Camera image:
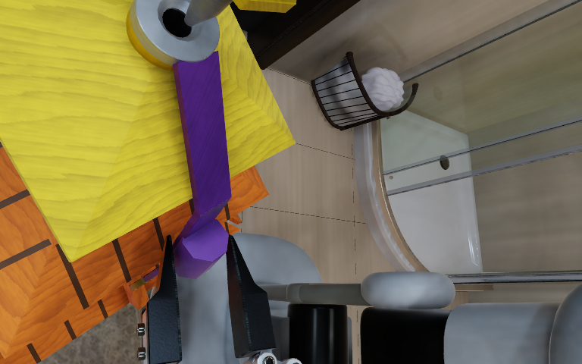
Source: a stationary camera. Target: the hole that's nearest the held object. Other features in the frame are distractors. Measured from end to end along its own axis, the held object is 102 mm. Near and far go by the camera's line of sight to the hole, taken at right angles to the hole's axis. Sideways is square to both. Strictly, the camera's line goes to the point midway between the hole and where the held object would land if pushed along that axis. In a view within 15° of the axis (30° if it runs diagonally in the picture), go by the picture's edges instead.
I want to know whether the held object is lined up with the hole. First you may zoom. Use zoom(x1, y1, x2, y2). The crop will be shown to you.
zoom(140, 0, 240, 100)
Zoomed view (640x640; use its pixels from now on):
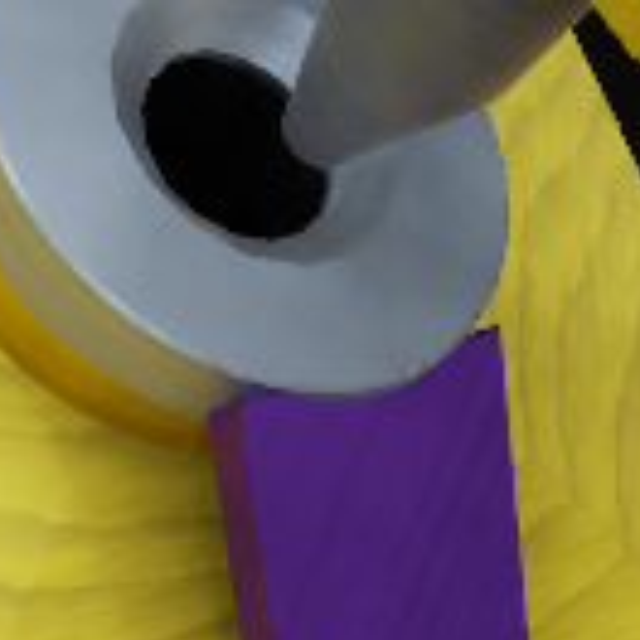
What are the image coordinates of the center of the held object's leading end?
(313, 137)
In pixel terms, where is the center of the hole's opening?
(258, 121)
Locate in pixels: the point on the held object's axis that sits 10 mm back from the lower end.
(409, 34)
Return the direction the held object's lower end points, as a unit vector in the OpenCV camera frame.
[-0.65, 0.23, 0.72]
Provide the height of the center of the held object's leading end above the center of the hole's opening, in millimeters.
4 mm
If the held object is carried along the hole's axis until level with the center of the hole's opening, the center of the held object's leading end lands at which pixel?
(283, 172)
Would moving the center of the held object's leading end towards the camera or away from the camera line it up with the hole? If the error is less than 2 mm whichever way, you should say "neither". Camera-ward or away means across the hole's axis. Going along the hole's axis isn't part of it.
neither
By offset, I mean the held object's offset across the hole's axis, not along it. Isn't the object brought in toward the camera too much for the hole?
Yes
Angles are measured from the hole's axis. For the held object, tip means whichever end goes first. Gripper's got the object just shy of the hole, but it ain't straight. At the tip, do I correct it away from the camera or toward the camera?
Away
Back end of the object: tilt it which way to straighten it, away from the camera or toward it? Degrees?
Toward the camera, 4°
